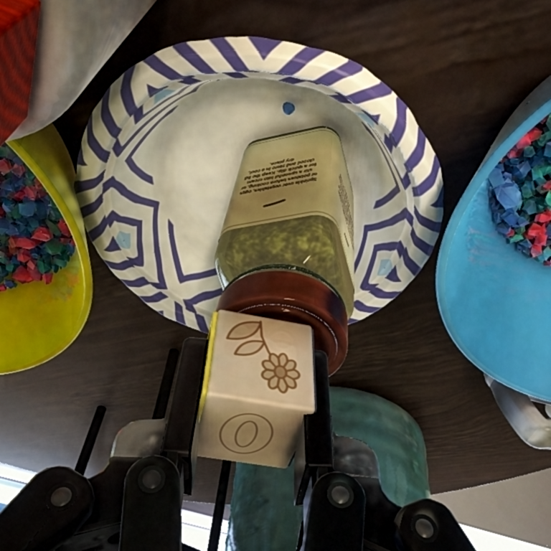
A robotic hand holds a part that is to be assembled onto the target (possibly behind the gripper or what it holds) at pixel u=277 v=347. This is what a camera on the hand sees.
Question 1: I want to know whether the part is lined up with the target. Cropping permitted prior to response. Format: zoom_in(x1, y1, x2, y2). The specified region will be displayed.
zoom_in(170, 160, 490, 480)
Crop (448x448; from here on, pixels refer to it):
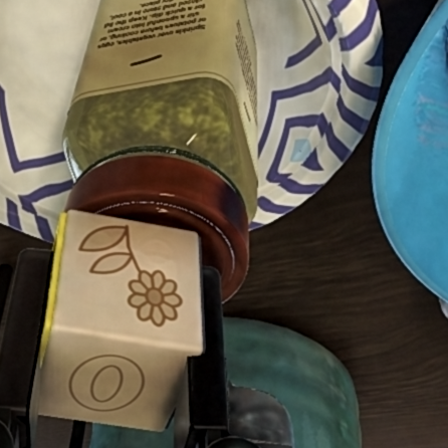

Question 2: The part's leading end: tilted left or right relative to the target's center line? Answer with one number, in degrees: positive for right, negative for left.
-4

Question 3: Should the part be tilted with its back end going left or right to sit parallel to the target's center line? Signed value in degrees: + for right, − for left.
-4

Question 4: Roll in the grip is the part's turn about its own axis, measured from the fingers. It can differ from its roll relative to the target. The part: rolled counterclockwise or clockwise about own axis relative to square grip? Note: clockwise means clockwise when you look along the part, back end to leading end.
clockwise

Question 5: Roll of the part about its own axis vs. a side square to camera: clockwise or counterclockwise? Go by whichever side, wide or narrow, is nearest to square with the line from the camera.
clockwise

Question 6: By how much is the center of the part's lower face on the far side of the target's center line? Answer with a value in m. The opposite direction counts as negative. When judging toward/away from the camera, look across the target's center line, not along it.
-0.0028

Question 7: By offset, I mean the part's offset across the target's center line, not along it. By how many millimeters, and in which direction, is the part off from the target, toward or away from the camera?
2.8 mm toward the camera

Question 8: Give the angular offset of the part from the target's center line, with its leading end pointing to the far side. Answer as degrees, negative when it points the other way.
1

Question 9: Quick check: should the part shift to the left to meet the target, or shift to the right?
It should shift to the right.

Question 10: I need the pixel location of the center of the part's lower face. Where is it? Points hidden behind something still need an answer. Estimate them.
(117, 264)

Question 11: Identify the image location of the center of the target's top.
(150, 262)

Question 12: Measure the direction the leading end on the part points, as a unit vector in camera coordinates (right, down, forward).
[0.02, -0.66, 0.75]

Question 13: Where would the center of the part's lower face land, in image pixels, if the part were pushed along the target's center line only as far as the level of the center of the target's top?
(119, 249)

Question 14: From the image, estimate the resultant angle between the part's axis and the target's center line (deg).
4 degrees
